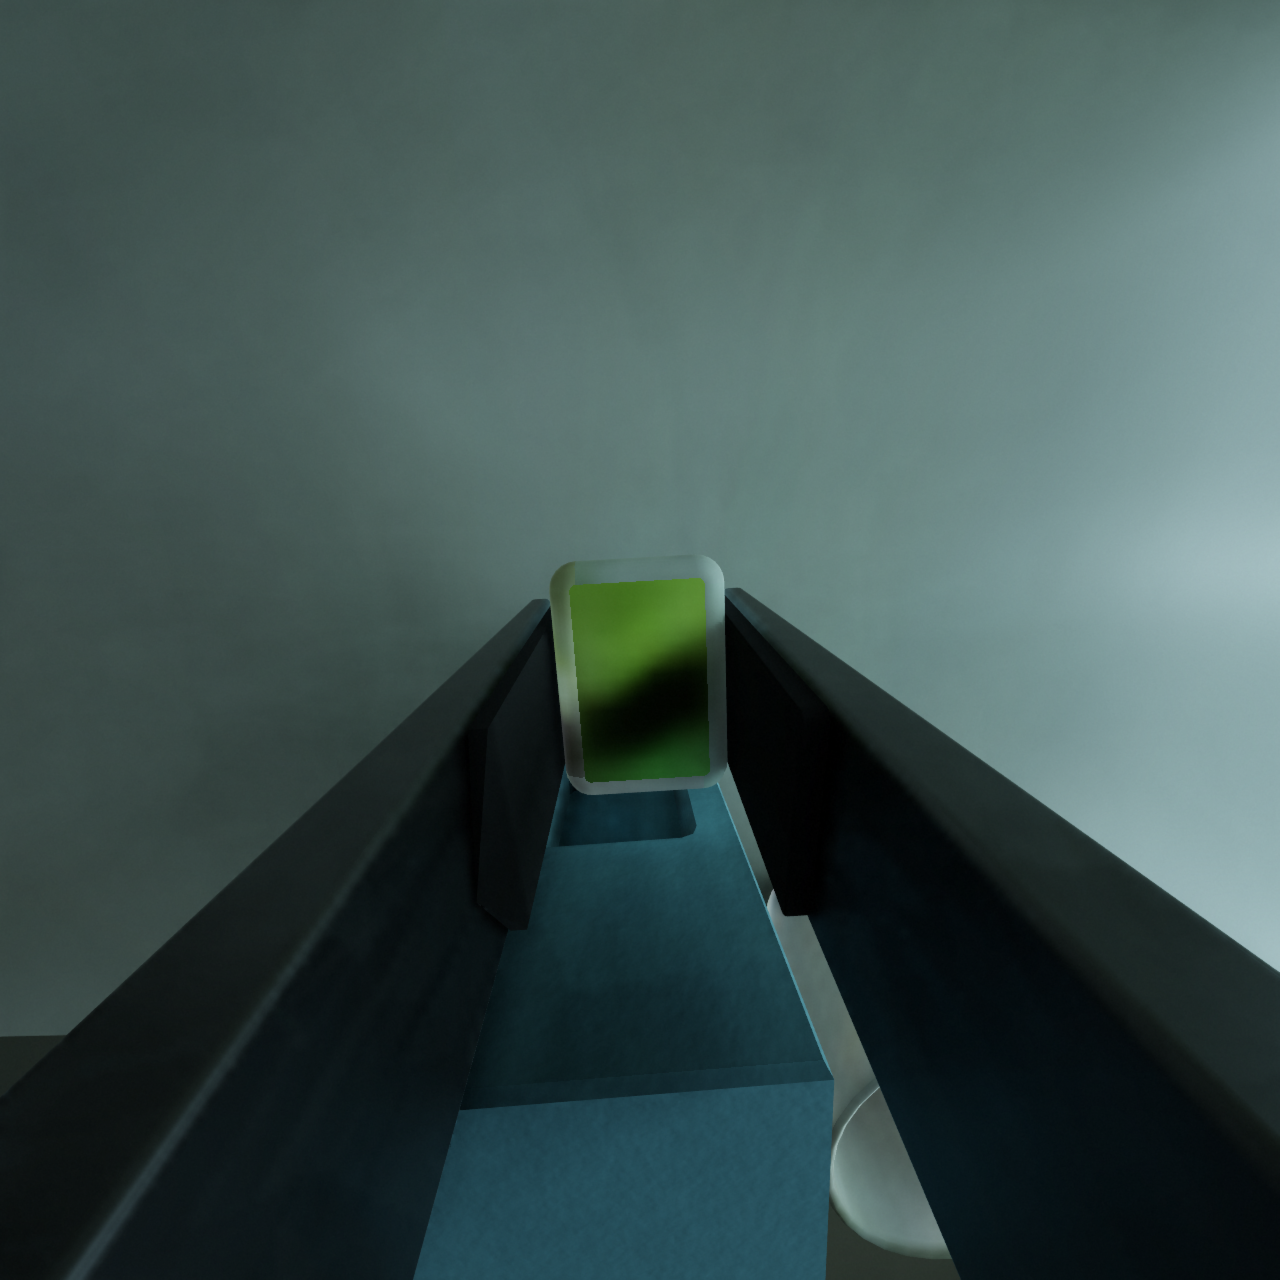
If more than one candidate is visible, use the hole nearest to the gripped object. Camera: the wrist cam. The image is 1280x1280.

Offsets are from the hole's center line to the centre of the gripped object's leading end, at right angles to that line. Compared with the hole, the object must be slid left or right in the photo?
Left
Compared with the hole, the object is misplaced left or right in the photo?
Right
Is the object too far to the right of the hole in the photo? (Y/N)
Y
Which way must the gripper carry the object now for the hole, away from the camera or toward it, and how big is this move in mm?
Away from the camera, 5.2 mm.
